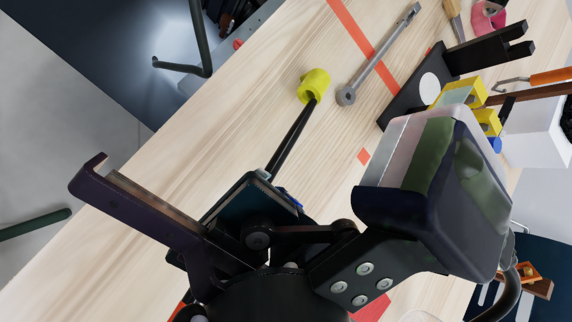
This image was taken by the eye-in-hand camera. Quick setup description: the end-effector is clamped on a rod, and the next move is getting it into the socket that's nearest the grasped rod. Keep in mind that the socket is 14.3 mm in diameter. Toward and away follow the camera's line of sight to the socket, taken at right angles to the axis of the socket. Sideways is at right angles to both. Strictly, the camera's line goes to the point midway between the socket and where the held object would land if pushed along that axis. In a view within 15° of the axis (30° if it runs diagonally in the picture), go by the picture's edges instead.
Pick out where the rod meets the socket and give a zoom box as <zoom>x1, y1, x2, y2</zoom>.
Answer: <zoom>250, 50, 350, 150</zoom>
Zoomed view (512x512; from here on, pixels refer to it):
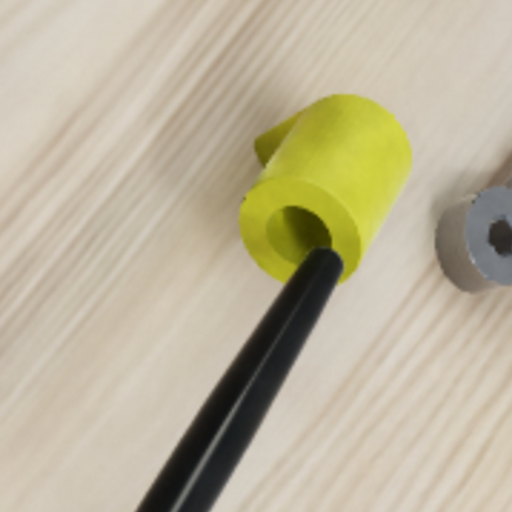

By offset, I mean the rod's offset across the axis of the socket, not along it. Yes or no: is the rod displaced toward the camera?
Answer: Yes

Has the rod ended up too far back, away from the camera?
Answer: No

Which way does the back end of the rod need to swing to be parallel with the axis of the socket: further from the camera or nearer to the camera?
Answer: Nearer

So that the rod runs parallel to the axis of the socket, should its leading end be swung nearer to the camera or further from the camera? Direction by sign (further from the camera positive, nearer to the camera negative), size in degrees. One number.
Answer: 5
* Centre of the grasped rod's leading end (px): (328, 257)
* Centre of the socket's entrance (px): (298, 236)
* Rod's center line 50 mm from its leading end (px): (216, 440)
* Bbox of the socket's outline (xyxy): [266, 205, 331, 266]
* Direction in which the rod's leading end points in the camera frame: [0.45, -0.77, 0.45]
